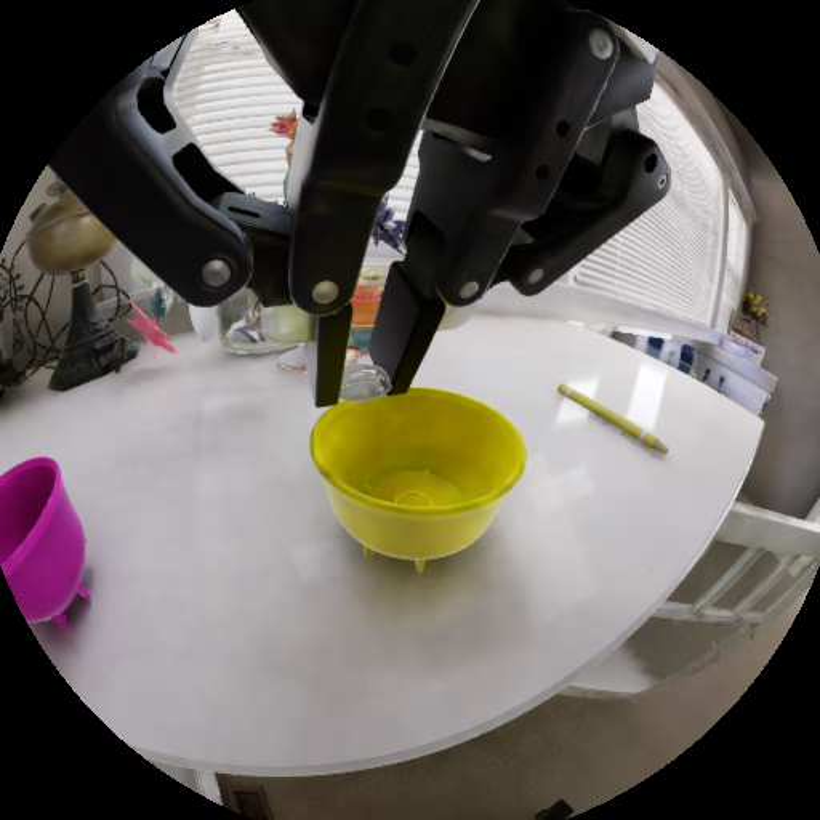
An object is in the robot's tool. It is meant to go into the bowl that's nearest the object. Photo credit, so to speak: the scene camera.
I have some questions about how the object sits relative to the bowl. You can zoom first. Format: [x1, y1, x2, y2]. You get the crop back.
[140, 260, 580, 700]
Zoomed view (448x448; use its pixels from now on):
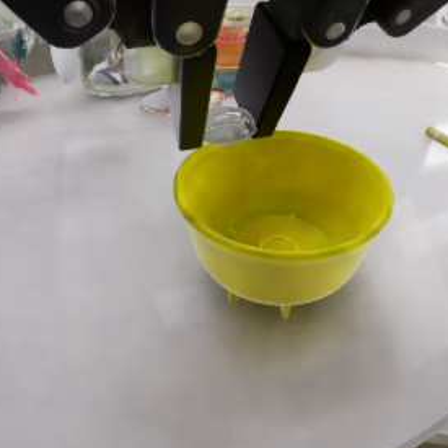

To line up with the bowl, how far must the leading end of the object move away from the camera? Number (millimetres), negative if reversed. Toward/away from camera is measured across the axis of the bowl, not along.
-14.7

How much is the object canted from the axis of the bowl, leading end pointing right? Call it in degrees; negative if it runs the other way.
1

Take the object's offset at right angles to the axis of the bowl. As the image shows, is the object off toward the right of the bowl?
No

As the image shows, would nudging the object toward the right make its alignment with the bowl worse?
No

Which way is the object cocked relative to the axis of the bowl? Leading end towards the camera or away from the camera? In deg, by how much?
3° towards

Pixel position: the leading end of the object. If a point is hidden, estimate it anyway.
[225, 134]

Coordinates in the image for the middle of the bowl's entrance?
[285, 173]

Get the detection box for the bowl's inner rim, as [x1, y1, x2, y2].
[180, 130, 387, 249]

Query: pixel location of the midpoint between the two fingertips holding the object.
[219, 119]

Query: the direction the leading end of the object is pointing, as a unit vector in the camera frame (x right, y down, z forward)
[-0.03, 0.90, 0.43]

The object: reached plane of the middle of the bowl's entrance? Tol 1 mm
no

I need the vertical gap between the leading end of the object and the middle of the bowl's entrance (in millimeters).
4.1

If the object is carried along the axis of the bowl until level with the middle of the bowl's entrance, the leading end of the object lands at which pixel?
[225, 146]

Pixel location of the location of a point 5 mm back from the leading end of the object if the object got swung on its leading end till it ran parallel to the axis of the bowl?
[224, 119]

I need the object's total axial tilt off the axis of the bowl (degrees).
3
